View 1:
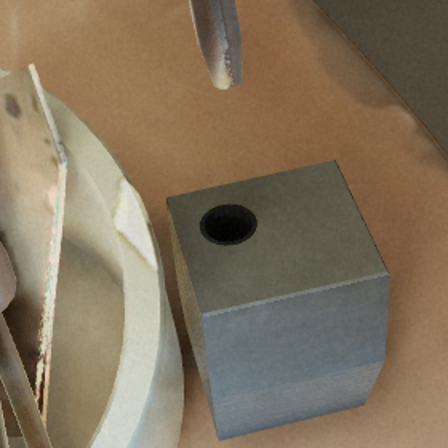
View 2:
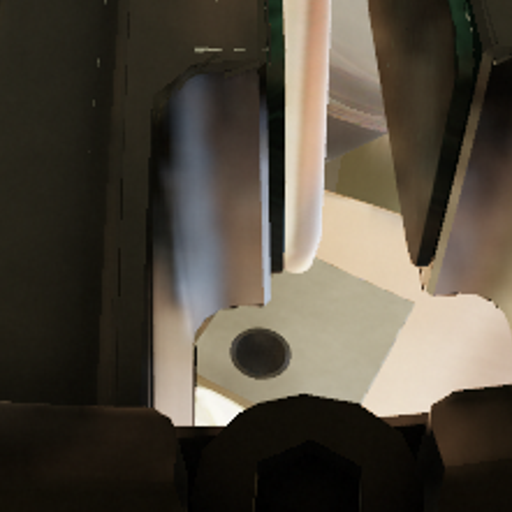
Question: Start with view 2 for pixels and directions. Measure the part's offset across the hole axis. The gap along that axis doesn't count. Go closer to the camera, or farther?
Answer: Closer.
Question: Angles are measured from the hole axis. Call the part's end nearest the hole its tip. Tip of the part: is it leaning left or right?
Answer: Right.
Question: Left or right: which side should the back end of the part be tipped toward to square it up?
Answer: Right
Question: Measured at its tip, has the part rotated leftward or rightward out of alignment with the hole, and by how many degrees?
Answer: Rightward, 8.9°
